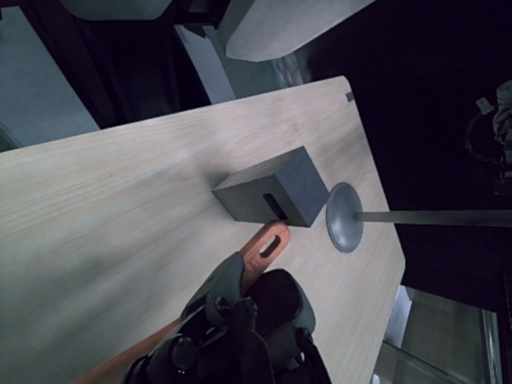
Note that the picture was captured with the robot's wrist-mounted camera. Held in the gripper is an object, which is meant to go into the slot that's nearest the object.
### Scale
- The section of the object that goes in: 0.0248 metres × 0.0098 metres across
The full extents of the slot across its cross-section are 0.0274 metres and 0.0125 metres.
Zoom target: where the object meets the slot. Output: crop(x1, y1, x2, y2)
crop(230, 160, 340, 270)
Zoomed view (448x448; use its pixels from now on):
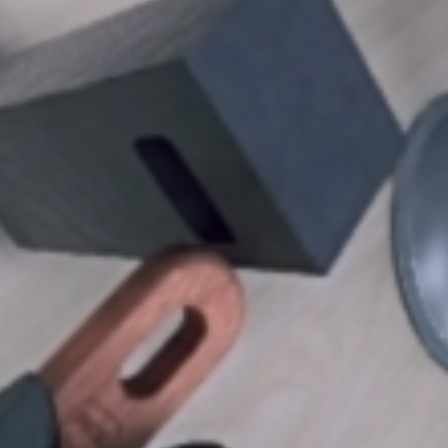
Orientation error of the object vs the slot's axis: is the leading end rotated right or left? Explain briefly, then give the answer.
Leading end at (224,263)
30 mm back along its center line: (117,378)
If it were straight, that would be at (135,385)
The difference has a component of 16.6 px left
At about 5.67 px/mm, that's 16.6 / 5.67 = 2.9 mm
Its rear end leans asin(2.9 / 30) = 6° that way, so its leading end points right
So: Right
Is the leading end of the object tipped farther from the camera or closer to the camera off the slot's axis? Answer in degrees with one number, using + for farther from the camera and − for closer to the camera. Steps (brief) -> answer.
If it were straight, the object would be seen about 62° from end-on
It's seen about 79° from end-on
Its rear end leans 79 - 62 = 17° farther from the camera, so its leading end points closer to the camera
So: -17
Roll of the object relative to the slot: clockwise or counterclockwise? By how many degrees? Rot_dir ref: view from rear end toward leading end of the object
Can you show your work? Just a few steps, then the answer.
Across its leading end, its midline runs from (207,241) to (241,284)
Matched to the slot, that would run from (206,241) to (242,285)
So it's rolled about 2° clockwise
So: 2° clockwise
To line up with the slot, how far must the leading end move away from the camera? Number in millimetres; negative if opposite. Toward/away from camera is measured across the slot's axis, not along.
-8.8
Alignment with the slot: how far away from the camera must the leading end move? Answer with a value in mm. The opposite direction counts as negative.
-8.8
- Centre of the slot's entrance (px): (183,191)
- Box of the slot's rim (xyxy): [132, 134, 237, 244]
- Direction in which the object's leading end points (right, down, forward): [0.71, -0.68, 0.21]
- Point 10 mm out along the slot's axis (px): (153,227)
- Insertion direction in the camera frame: [0.61, -0.62, 0.50]
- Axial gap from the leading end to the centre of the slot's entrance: 2.0 mm
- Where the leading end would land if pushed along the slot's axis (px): (229,256)
